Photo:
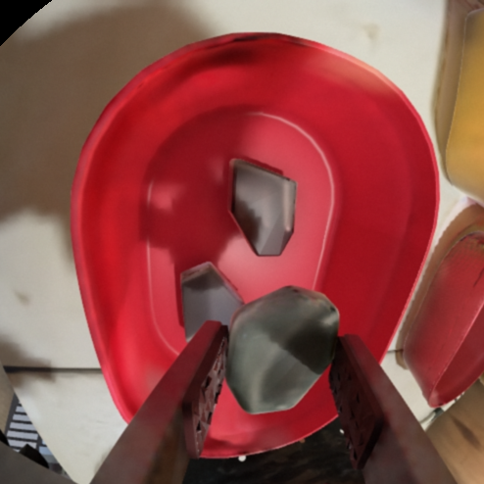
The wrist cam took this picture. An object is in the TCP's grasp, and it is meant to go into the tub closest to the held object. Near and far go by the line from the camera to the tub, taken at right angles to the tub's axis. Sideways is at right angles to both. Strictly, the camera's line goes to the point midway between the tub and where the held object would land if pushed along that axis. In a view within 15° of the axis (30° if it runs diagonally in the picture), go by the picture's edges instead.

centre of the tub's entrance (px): (276, 326)
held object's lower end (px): (274, 340)
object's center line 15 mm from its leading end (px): (284, 366)
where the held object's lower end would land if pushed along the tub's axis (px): (268, 329)
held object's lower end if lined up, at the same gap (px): (283, 337)
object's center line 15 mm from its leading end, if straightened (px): (290, 369)

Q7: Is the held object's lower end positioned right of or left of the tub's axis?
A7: left

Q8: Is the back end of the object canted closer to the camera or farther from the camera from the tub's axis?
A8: closer

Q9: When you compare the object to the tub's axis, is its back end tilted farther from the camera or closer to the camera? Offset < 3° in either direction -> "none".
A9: closer
